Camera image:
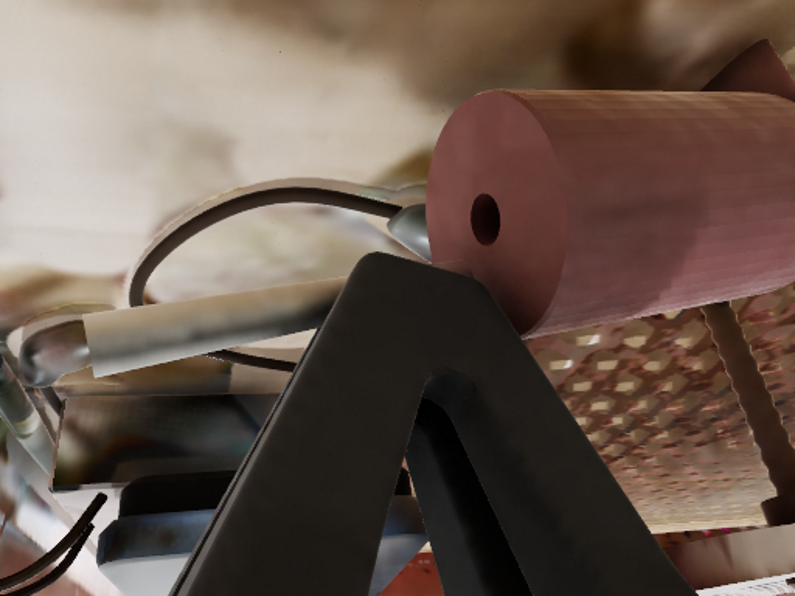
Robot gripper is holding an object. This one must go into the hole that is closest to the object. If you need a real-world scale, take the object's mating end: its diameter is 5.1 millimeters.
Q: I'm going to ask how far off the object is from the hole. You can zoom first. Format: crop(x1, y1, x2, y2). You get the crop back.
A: crop(240, 90, 590, 440)
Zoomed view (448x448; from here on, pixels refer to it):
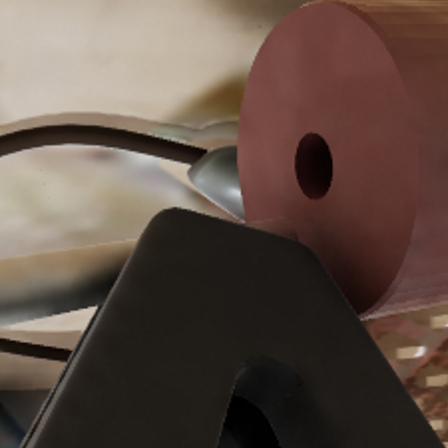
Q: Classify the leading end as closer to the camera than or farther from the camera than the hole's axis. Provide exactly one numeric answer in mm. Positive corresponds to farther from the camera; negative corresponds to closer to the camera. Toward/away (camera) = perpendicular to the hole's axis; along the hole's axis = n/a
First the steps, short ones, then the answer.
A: Leading end at (285, 240), hole at (313, 166)
Gap along the axis ≈ 2.1 mm
Pushed straight in, it lands at (304, 237)
Its miss has a component of 15.7 px farther from the camera
Scale that way ≈ 6.2 px/mm
Offset = 15.7 / 6.2 = 2.5 mm
=> 2.5
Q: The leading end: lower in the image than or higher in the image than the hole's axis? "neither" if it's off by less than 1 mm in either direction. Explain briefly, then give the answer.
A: Leading end at (285, 240), hole at (313, 166)
Gap along the axis ≈ 2.1 mm
Pushed straight in, it lands at (304, 237)
Its miss has a component of 69.8 px down in the image
Scale that way ≈ 11.2 px/mm
Offset = 69.8 / 11.2 = 6.2 mm
=> Lower
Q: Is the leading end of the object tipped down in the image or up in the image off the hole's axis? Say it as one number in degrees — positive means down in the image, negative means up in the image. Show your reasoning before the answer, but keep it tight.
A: Leading end at (285, 240)
20 mm back along its center line: (73, 279)
If it were straight, that would be at (72, 269)
The difference has a component of 10.4 px down in the image
At about 12.52 px/mm, that's 10.4 / 12.52 = 0.8 mm
Its tail end leans asin(0.8 / 20) = 2° that way, so its leading end points up in the image
=> -2
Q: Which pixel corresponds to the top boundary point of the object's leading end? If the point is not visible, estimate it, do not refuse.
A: (282, 216)
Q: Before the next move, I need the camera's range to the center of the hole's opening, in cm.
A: 7.4 cm
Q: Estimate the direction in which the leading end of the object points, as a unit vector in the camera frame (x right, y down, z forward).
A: [0.89, -0.17, 0.43]
